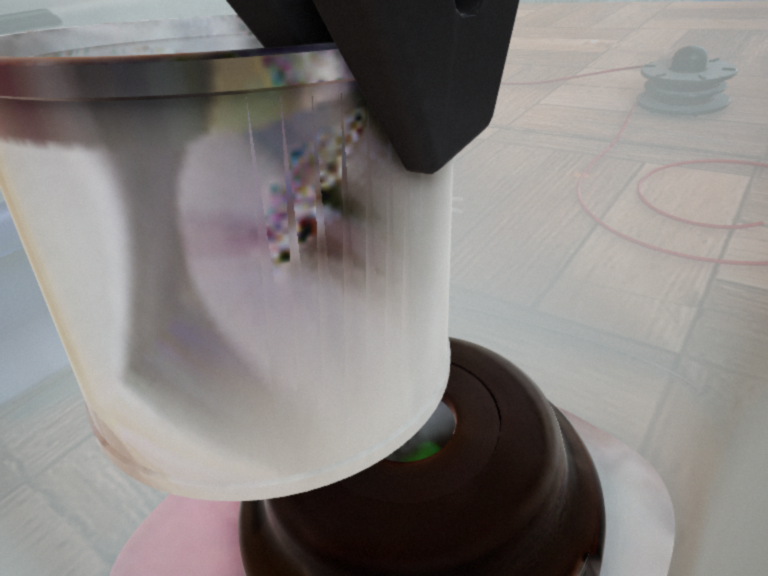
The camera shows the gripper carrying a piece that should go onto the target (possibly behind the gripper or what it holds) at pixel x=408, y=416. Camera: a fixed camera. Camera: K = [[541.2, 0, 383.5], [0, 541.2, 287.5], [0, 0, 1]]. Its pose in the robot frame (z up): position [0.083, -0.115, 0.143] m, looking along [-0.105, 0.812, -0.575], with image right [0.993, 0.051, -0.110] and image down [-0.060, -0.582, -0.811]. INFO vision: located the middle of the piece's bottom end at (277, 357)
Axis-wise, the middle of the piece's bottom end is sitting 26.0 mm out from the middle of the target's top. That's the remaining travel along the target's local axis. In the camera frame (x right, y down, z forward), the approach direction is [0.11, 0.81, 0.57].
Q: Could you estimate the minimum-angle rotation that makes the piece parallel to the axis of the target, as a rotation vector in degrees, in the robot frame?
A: [6, -4, 0]
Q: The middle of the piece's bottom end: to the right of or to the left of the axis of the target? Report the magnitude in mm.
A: left, 23.0 mm
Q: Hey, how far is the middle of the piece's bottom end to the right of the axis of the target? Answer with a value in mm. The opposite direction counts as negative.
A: -23.0
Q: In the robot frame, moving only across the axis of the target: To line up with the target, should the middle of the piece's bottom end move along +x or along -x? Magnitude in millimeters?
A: +x, 21.7 mm
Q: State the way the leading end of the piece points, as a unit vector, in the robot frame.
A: [-0.07, -0.10, -0.99]
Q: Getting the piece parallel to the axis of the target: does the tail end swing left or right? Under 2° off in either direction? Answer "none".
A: left
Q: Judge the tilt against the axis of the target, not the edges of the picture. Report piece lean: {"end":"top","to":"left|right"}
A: {"end":"top","to":"right"}
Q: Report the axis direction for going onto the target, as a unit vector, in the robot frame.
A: [0.00, 0.00, -1.00]
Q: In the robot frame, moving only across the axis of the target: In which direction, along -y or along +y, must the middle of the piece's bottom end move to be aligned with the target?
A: +y
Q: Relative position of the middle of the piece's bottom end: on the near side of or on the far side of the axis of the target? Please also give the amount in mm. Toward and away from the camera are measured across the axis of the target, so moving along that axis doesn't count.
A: near side, 2.0 mm
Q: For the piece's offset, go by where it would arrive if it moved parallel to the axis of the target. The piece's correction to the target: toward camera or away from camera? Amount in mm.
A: Away from camera, 2.0 mm.
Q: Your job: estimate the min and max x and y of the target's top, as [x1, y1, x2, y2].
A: [300, 344, 517, 514]
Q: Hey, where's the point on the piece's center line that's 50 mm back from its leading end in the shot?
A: (231, 66)
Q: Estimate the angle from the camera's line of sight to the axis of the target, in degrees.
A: 41°
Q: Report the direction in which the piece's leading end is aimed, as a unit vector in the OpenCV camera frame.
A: [0.03, 0.87, 0.50]
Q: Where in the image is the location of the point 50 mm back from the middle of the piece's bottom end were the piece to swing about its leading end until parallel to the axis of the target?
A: (193, 76)
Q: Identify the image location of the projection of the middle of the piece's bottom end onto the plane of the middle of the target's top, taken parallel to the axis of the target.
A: (305, 447)
